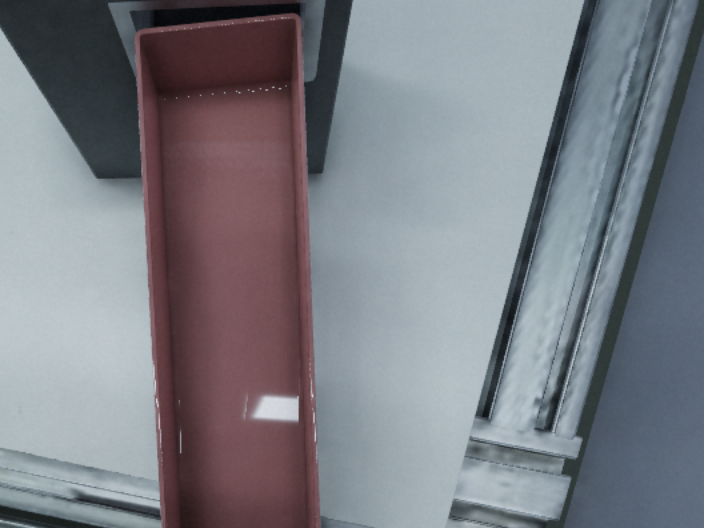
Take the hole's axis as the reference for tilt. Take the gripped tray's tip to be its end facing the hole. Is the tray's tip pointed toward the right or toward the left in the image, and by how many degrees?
Toward the left, 3°

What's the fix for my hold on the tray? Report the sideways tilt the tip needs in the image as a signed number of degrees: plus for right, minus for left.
3°

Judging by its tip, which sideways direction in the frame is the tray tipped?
Left

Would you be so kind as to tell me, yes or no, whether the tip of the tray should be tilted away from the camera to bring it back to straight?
No

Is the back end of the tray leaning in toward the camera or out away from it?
toward

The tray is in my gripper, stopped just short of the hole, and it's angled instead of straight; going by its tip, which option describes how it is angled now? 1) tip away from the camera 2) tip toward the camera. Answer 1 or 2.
1
